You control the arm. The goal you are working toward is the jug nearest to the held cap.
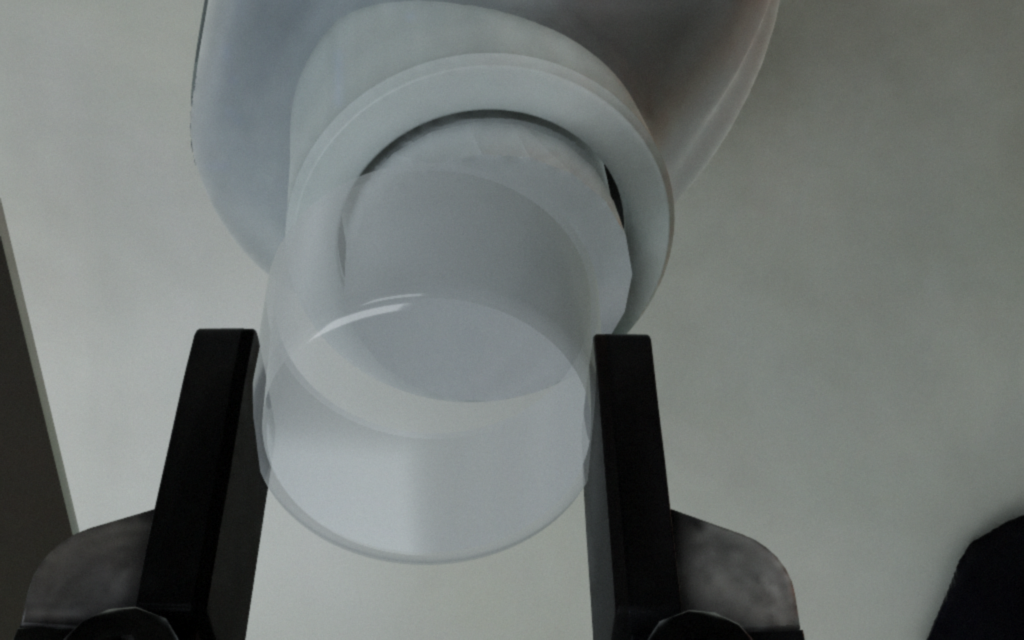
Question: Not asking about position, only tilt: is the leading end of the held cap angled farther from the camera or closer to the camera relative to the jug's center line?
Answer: Closer
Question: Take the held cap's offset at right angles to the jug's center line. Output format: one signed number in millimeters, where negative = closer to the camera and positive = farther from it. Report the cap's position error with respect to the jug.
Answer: 0.8
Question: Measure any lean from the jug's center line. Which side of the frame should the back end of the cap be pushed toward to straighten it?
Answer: Right
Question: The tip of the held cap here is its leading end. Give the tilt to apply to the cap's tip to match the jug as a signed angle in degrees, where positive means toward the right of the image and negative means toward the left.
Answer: -4°
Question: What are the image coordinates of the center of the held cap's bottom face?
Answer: x=433, y=310
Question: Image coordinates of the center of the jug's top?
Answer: x=489, y=286
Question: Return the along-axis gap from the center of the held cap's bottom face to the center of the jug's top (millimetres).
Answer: 3.5 mm
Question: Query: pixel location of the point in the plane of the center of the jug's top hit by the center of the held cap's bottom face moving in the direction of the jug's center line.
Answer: x=432, y=297
